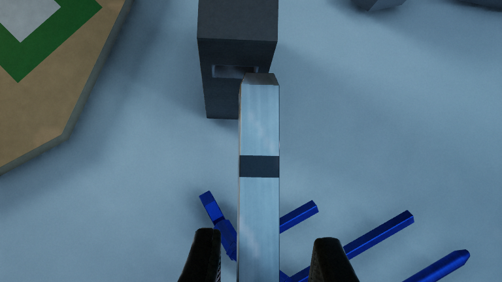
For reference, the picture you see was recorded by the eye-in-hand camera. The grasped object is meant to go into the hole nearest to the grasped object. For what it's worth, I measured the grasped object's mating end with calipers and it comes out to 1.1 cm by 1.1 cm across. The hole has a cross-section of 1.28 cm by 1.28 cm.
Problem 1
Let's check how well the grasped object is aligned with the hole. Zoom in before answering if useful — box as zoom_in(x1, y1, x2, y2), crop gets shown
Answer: zoom_in(180, 0, 420, 240)
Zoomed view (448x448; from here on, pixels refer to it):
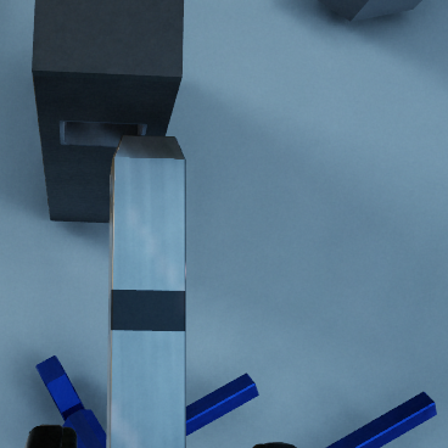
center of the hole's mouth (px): (102, 134)
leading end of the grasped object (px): (147, 143)
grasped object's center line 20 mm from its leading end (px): (146, 269)
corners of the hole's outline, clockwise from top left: (62, 121), (143, 124), (139, 147), (63, 144)
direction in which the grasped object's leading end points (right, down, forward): [0.01, -0.98, 0.18]
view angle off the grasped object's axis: 73 degrees
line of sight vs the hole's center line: 73 degrees
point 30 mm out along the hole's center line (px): (96, 316)
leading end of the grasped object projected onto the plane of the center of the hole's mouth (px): (147, 120)

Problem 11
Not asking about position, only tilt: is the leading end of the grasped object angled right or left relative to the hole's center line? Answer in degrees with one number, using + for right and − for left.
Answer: -1

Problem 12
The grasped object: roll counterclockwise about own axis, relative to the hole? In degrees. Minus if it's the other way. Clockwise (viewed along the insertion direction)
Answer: -1

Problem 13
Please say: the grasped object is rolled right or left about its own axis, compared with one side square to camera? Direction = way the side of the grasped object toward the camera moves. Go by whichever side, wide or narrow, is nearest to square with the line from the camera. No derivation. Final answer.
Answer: right

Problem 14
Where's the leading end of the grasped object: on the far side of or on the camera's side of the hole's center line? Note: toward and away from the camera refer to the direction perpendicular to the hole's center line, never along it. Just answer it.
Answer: camera's side

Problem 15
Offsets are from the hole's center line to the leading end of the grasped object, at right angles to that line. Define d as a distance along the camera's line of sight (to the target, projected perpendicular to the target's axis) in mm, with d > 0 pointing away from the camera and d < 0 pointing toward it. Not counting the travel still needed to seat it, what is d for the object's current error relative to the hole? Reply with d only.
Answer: -9
